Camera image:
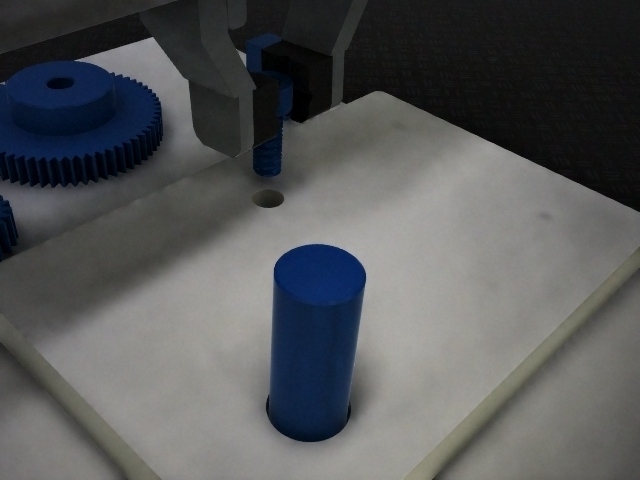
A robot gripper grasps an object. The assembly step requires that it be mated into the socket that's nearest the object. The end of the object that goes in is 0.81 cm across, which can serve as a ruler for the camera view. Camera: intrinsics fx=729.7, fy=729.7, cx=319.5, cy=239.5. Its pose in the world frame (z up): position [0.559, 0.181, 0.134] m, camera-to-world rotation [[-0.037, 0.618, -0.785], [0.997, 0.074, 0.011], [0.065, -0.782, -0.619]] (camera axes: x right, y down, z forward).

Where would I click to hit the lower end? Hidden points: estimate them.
[267, 169]

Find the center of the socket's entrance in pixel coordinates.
[267, 198]

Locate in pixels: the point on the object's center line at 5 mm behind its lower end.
[267, 154]

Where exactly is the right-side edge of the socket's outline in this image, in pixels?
[283, 198]

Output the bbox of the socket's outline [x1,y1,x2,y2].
[252, 189, 283, 207]

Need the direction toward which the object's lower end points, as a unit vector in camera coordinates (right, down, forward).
[-0.06, 0.79, 0.61]

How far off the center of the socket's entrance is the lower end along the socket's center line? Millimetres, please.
3 mm

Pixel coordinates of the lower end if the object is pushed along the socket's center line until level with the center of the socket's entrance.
[266, 177]

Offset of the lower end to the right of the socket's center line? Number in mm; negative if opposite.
0

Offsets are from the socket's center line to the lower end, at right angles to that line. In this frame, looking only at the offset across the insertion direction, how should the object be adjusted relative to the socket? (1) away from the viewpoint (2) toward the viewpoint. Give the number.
2

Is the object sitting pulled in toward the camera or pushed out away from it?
Pushed out away from the camera, 10 mm.

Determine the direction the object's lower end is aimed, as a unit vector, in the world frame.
[0.01, 0.00, -1.00]

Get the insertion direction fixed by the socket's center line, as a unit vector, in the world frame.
[0.00, 0.00, -1.00]

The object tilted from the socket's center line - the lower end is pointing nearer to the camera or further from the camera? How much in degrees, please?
Nearer, 0.8 degrees

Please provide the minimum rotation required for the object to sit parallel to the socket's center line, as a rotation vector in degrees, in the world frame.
[0, 1, 0]

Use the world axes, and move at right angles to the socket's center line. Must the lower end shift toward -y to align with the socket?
No

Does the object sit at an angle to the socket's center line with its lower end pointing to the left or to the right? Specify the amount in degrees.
Right, 0.1 degrees
